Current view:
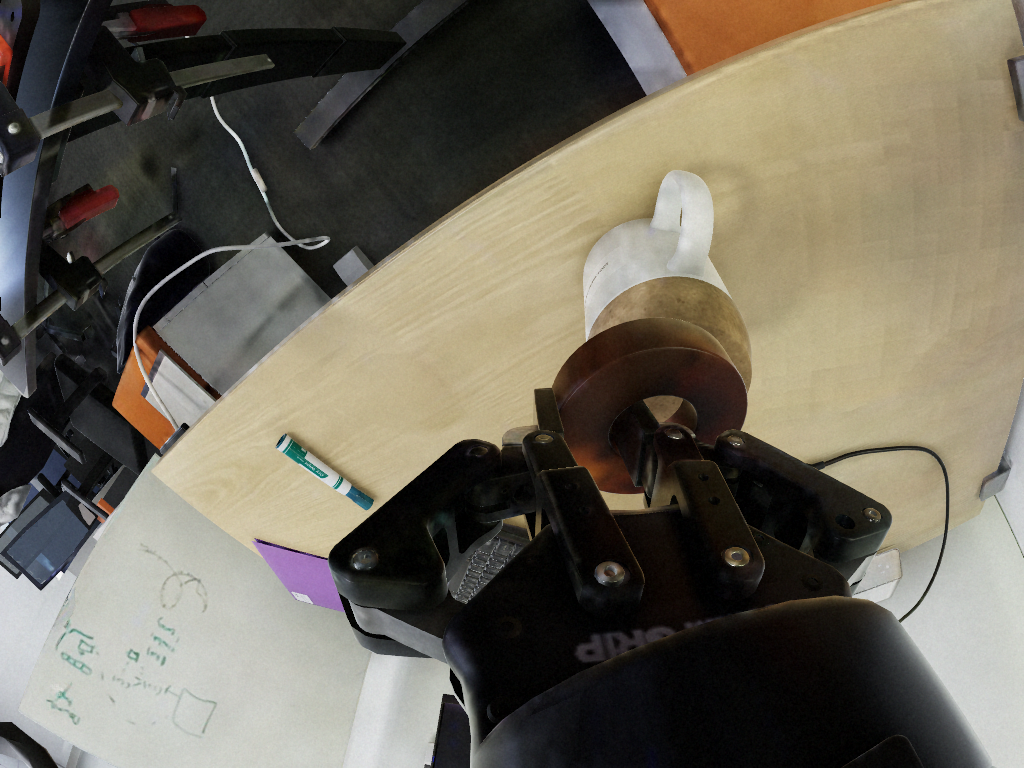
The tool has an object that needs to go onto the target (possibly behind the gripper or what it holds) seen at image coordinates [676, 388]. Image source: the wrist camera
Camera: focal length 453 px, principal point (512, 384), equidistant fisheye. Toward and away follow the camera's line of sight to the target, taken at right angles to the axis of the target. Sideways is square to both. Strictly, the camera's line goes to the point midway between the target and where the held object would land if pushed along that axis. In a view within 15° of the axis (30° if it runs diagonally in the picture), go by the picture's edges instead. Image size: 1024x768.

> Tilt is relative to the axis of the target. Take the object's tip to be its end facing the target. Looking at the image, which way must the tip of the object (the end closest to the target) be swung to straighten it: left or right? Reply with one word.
right

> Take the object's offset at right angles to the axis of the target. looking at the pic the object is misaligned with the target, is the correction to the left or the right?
to the right

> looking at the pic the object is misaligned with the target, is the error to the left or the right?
to the left

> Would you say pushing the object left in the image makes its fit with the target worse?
Yes

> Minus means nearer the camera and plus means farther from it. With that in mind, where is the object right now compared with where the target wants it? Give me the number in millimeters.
-23.7 mm

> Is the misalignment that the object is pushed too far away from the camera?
No
